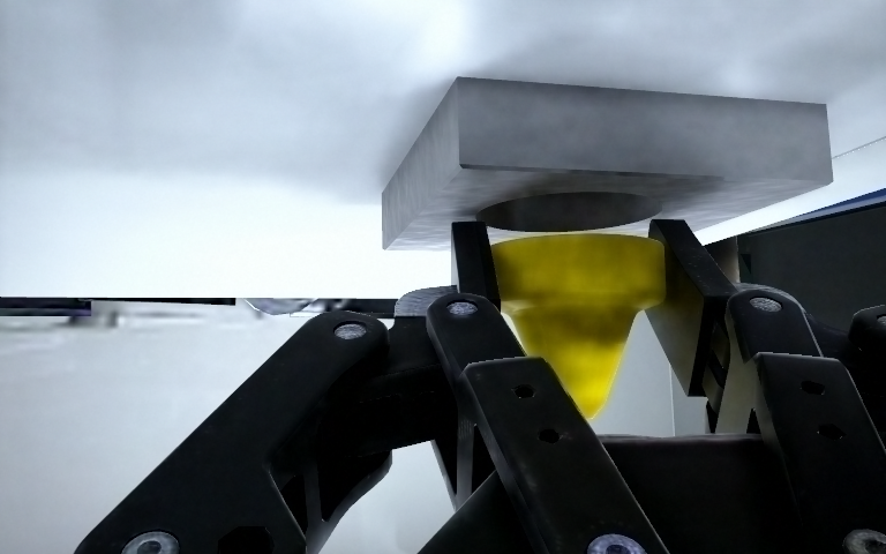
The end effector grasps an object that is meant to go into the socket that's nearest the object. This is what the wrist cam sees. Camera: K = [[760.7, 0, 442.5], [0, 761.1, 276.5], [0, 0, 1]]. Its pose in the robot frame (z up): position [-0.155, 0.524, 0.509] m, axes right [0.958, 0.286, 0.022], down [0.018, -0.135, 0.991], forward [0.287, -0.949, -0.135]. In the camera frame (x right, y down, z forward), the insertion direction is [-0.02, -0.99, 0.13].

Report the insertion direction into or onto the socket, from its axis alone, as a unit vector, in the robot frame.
[0.00, 0.00, -1.00]

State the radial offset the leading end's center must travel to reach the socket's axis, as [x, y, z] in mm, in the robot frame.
[0.7, -1.9, 0.0]

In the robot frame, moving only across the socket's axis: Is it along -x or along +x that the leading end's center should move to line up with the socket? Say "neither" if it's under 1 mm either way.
neither

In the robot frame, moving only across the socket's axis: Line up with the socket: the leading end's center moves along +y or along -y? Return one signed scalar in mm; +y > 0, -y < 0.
-1.9

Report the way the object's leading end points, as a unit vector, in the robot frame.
[0.01, 0.00, -1.00]

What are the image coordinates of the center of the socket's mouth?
[567, 214]

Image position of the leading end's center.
[570, 250]

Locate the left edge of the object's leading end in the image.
[480, 253]

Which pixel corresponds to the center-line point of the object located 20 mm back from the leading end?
[573, 344]

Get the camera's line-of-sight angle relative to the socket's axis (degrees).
78

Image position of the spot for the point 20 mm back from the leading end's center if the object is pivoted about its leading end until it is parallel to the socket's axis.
[574, 344]

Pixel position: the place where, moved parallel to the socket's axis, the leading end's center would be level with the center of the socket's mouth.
[568, 212]
